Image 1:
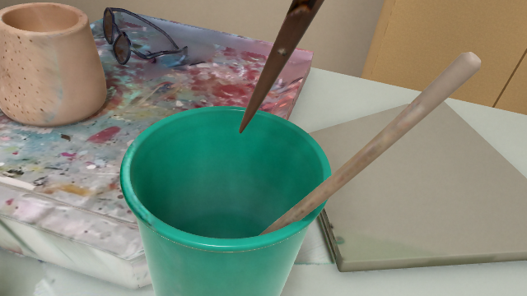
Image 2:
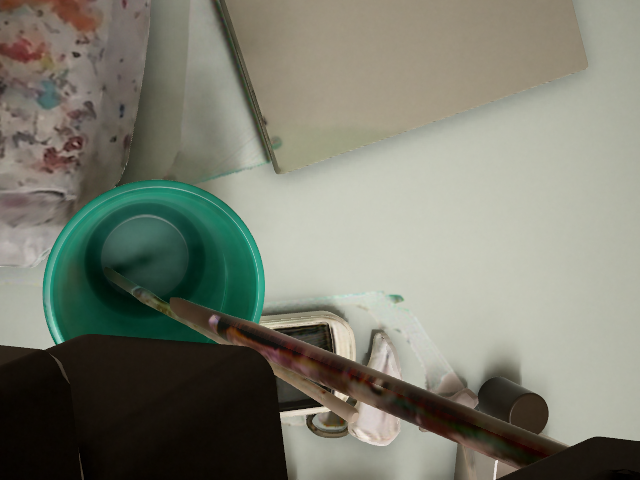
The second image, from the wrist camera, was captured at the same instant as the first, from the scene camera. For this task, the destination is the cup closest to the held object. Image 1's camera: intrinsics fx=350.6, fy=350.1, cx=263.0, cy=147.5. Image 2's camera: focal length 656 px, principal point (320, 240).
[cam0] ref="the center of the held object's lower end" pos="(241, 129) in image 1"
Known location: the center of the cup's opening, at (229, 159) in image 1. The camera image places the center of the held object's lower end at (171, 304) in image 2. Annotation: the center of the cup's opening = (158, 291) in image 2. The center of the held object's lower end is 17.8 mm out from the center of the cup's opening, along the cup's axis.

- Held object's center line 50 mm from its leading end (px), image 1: (303, 8)
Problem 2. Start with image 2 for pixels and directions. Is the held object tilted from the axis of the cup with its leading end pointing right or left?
Left
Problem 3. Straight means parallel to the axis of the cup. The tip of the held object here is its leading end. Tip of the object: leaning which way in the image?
Left
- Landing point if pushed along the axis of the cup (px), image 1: (237, 165)
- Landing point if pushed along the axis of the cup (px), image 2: (168, 296)
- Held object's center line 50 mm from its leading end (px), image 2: (233, 329)
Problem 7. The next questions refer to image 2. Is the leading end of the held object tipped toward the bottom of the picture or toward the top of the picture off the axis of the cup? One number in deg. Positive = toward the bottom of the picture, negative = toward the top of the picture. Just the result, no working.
-1
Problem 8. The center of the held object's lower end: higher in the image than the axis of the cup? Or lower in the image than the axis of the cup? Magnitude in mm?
Lower, 2.3 mm
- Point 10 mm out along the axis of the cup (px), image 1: (231, 140)
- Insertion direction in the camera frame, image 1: [-0.11, 0.79, 0.60]
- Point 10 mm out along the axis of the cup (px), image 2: (159, 295)
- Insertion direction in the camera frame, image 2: [-0.28, -0.07, 0.96]
